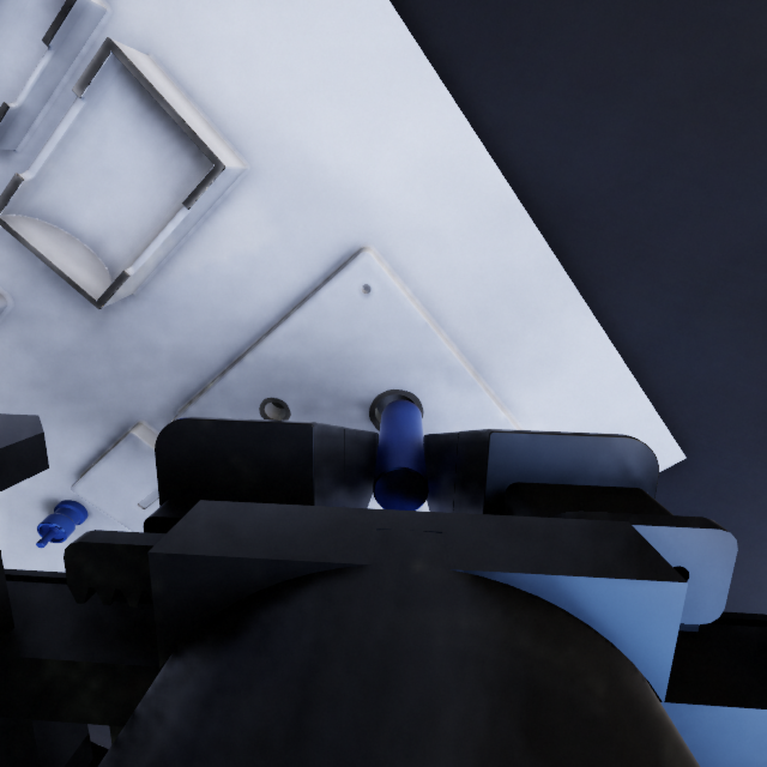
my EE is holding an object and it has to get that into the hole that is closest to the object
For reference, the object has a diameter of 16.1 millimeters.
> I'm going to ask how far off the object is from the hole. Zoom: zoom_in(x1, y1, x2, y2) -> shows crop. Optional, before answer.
zoom_in(270, 330, 470, 530)
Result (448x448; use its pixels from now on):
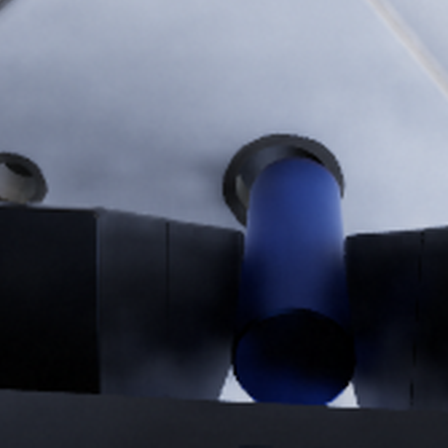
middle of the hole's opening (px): [283, 187]
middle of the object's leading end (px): [295, 197]
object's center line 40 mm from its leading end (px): [294, 322]
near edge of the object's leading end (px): [294, 155]
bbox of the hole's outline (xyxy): [236, 145, 331, 227]
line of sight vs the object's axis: 25°
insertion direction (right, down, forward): [0.03, -0.45, 0.89]
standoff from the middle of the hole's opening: 2.6 mm
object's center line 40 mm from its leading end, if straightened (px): [298, 349]
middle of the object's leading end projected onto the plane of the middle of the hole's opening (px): [295, 189]
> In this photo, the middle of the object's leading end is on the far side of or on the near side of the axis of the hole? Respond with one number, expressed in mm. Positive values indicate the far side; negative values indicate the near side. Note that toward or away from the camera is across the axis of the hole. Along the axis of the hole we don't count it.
0.6
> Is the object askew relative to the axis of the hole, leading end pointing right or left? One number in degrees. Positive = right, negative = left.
1
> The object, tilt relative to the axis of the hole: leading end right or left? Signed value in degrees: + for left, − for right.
-1
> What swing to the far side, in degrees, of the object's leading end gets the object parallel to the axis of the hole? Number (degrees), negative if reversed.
-6
